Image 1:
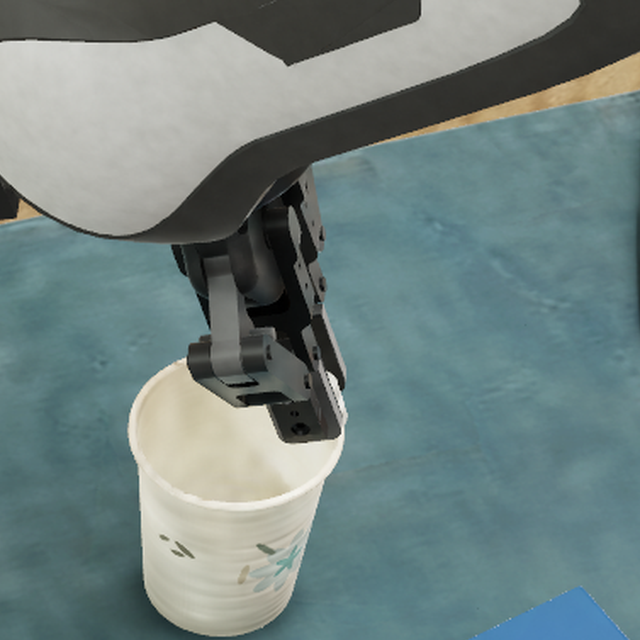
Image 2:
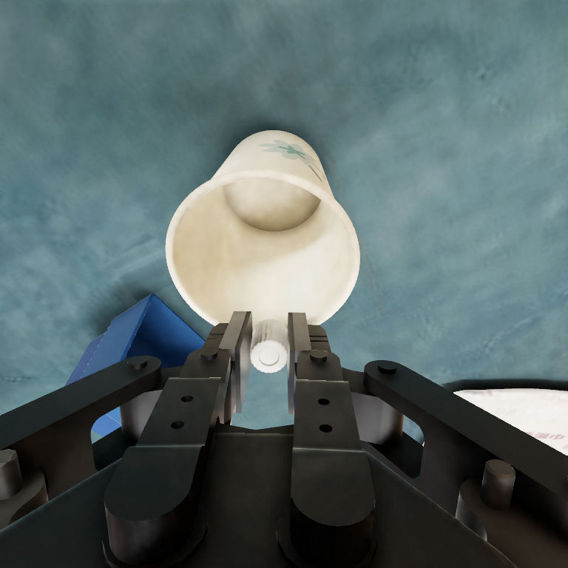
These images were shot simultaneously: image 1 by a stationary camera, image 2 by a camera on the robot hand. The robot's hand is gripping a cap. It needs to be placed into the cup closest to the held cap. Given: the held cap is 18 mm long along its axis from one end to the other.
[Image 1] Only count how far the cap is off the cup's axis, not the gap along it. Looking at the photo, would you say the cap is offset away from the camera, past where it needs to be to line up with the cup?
Yes
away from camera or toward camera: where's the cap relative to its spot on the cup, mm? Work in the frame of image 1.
away from camera, 3 mm
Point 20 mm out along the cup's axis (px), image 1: (239,389)
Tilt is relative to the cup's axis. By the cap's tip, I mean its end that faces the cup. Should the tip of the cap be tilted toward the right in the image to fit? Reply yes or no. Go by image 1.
no
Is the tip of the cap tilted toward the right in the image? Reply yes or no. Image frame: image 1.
yes
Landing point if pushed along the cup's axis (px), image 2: (270,327)
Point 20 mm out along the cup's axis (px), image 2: (259,296)
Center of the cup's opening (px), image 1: (236,428)
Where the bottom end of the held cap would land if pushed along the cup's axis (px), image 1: (324,430)
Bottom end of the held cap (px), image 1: (325,420)
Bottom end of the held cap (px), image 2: (270,335)
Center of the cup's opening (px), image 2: (262,265)
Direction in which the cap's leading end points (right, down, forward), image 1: [0.16, 0.69, 0.71]
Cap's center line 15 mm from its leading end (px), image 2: (269,353)
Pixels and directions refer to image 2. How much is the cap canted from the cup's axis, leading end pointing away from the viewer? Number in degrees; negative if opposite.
14
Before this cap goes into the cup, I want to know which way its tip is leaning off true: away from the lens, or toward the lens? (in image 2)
Away from the lens
